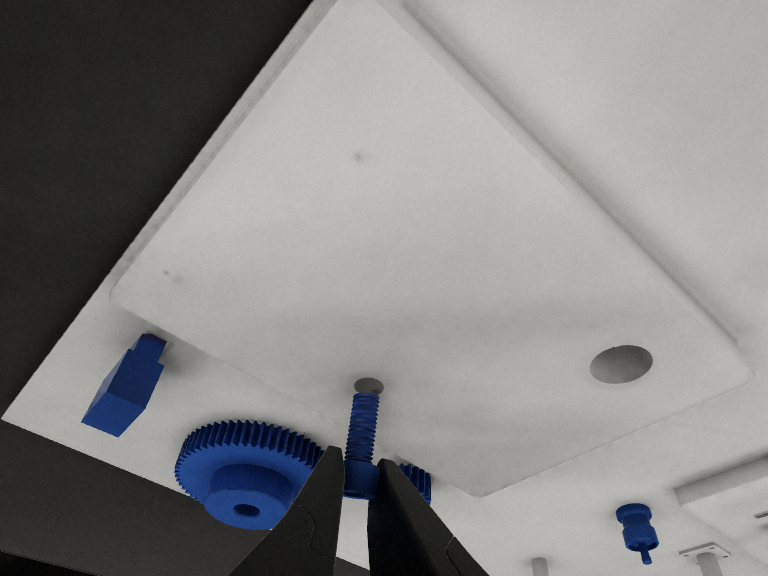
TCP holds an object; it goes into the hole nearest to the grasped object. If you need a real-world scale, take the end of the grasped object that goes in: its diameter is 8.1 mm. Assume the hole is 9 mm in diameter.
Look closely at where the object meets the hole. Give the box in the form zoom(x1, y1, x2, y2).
zoom(280, 350, 440, 510)
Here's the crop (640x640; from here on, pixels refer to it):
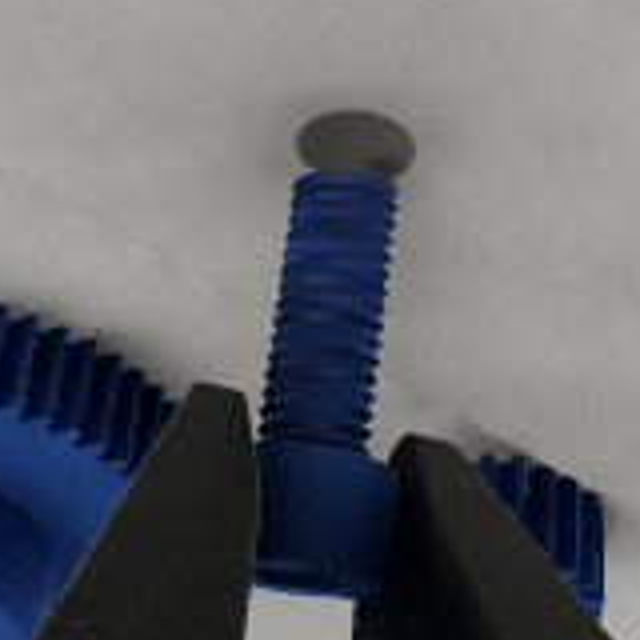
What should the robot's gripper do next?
Tilt the object's rear end 2° to the right and 18° toward the viewer, pivoting on its leading end. Then slide it straight in.
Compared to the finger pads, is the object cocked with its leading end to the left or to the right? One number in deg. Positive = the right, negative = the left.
-3
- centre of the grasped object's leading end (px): [346, 188]
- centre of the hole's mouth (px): [356, 149]
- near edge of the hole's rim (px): [359, 112]
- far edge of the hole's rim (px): [352, 184]
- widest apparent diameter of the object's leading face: 107 px
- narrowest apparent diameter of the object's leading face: 35 px
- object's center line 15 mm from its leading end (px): [319, 388]
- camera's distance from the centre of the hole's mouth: 17.2 cm
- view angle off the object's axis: 71°
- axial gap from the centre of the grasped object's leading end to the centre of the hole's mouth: 0.0036 m
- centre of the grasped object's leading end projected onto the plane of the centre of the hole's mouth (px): [350, 150]
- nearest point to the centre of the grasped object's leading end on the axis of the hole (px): [352, 187]
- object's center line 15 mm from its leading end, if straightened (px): [330, 363]
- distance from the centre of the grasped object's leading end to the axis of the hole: 0.0005 m
